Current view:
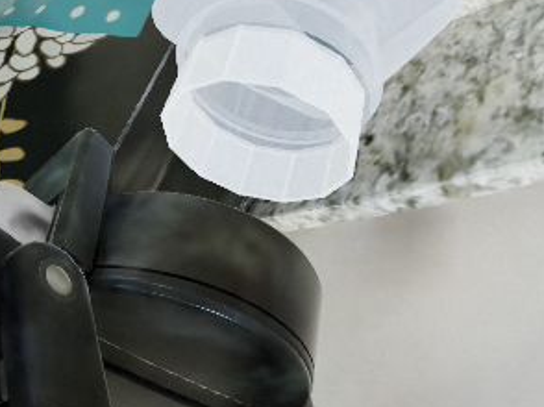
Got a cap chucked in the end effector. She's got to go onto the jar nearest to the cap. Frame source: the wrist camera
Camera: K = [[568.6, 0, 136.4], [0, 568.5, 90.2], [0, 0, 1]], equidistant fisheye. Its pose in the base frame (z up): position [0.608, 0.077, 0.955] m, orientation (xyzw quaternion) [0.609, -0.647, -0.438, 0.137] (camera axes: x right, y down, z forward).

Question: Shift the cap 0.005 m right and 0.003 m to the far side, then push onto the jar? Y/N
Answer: No. Tilt the cap's back end 3 degrees left and 16 degrees to the far side, pivoting on its leading end. Then make that move, and guide it straight on.

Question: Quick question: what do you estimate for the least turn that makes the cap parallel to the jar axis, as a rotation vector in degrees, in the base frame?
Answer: [-7, -15, 0]

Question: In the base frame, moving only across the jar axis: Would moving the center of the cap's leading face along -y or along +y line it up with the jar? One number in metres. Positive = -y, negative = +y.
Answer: 0.004

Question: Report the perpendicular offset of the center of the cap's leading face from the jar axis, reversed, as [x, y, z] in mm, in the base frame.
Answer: [-4.2, -4.1, 0.0]

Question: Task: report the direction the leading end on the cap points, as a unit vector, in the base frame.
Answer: [-0.26, 0.12, -0.96]

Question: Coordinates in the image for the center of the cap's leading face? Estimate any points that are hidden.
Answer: (184, 289)

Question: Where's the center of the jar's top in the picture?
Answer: (257, 147)

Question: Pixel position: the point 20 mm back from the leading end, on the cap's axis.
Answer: (156, 377)

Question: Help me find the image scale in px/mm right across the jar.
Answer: 4.3

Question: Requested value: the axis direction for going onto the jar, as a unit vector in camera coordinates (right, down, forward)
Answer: [0.36, -0.73, 0.58]

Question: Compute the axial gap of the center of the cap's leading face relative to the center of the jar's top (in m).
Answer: 0.039 m

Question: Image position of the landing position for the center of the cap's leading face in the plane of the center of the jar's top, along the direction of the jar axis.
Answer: (238, 133)
